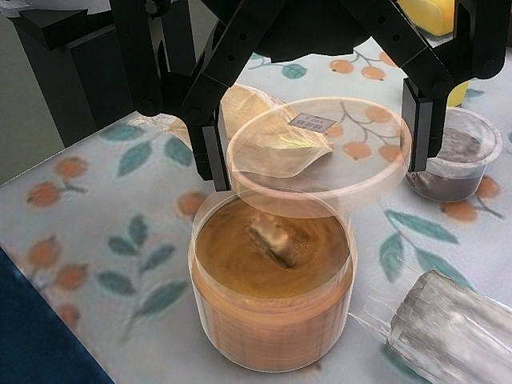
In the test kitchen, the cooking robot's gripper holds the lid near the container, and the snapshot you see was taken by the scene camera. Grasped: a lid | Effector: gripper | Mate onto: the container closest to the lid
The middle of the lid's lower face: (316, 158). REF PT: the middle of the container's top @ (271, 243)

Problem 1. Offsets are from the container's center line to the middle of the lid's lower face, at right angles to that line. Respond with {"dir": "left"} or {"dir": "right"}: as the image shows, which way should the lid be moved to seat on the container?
{"dir": "left"}
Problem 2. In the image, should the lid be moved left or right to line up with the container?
Left
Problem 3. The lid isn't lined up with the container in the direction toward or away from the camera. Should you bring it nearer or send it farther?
Nearer
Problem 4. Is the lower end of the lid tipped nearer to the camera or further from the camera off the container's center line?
nearer
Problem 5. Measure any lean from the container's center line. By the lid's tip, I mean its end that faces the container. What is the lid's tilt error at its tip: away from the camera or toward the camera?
The tip is off by 9° toward the camera.
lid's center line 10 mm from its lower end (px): (314, 140)
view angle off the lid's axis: 56 degrees
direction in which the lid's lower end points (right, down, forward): [0.17, 0.78, 0.60]
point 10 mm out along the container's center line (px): (271, 230)
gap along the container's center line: 35 mm
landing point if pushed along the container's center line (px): (312, 208)
